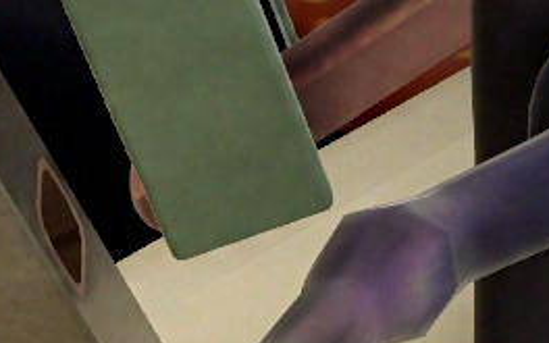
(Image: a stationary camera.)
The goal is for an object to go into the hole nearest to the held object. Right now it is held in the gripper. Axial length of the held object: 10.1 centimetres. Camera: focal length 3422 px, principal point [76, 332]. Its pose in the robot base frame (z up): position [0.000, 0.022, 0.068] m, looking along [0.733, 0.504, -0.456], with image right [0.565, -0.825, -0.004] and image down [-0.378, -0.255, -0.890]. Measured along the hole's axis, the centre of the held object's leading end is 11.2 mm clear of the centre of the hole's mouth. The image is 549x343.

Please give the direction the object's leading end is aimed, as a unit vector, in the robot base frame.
[-0.47, 0.66, -0.59]

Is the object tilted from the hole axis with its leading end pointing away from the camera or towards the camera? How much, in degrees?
Away, 2°

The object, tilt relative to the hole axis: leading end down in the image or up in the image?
Down

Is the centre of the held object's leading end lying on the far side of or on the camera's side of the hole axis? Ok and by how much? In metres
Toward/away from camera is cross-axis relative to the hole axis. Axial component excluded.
Far side, 0.001 m

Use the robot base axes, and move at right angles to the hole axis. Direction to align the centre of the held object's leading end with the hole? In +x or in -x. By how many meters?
-x, 0.001 m

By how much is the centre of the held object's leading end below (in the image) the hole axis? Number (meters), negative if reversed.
0.002

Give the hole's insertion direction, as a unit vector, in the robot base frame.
[-0.49, 0.73, -0.47]

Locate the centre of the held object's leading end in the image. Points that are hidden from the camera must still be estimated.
[139, 203]

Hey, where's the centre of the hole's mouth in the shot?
[61, 225]

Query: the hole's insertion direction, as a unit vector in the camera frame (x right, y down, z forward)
[-0.88, 0.42, 0.23]

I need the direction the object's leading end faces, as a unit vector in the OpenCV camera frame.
[-0.81, 0.54, 0.26]

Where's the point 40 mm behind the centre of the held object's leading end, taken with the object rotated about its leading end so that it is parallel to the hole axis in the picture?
[399, 77]

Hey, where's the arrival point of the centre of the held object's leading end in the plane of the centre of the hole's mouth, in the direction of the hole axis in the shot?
[68, 237]
